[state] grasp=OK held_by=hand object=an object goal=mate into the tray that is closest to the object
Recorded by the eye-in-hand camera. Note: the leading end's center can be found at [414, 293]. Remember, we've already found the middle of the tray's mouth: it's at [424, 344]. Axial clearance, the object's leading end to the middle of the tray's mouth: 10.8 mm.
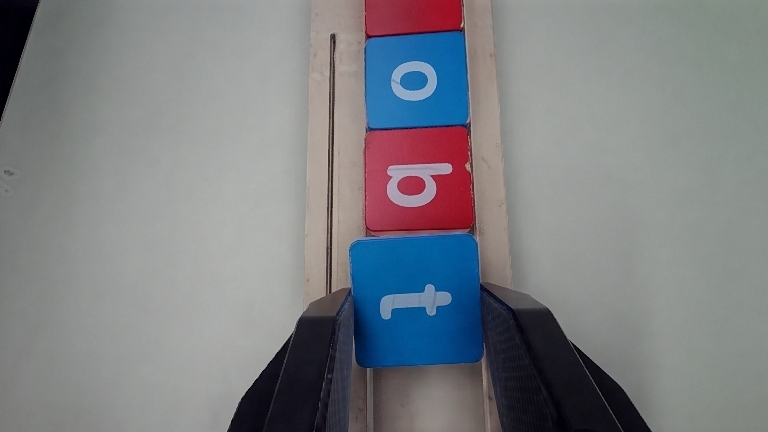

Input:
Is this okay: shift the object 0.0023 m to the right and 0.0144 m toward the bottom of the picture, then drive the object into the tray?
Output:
No. Tilt the object's rear end 4° to the left and 12° toward the top of the picture, pivoting on its leading end. Then make that move, and slide it straight in.
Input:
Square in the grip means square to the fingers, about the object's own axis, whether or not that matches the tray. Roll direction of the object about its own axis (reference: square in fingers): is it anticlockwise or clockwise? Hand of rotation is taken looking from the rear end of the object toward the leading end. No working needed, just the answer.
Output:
anticlockwise
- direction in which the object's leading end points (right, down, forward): [0.03, -0.02, 1.00]
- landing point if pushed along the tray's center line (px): [415, 293]
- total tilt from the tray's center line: 13°
